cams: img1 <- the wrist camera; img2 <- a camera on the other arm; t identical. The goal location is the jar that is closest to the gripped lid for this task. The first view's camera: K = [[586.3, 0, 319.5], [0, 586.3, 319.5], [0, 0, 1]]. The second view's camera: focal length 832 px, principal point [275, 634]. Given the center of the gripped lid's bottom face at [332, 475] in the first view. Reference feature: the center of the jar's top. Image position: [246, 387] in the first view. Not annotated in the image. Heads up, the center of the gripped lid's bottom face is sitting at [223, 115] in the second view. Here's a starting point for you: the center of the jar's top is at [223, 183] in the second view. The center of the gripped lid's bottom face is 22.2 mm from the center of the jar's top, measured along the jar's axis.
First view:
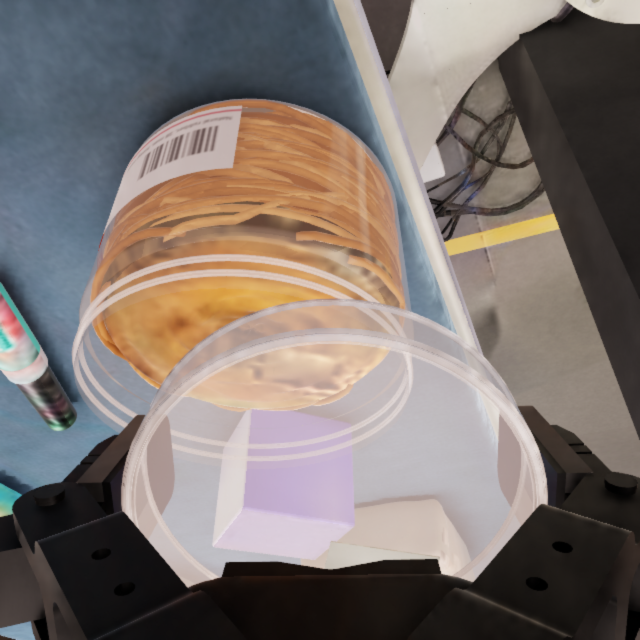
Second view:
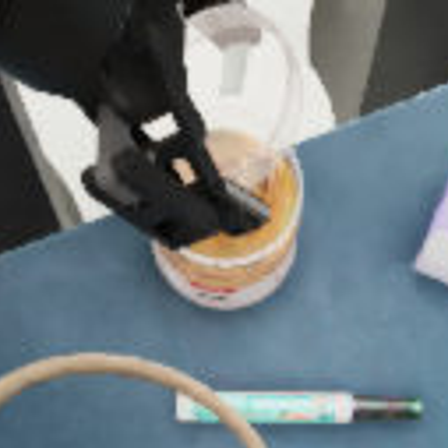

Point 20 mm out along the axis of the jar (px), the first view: [238, 465]
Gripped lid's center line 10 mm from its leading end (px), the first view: [332, 507]
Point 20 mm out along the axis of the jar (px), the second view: [223, 160]
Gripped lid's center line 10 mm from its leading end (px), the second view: [213, 103]
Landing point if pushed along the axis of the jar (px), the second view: [224, 142]
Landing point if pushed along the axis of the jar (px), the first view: [331, 388]

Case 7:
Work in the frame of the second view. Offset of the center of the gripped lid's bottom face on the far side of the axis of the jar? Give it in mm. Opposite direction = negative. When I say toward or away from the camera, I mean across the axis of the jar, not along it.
21

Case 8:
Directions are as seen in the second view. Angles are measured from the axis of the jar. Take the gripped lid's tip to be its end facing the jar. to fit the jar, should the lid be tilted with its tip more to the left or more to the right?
left

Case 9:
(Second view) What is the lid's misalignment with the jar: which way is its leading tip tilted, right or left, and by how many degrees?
Right, 27 degrees
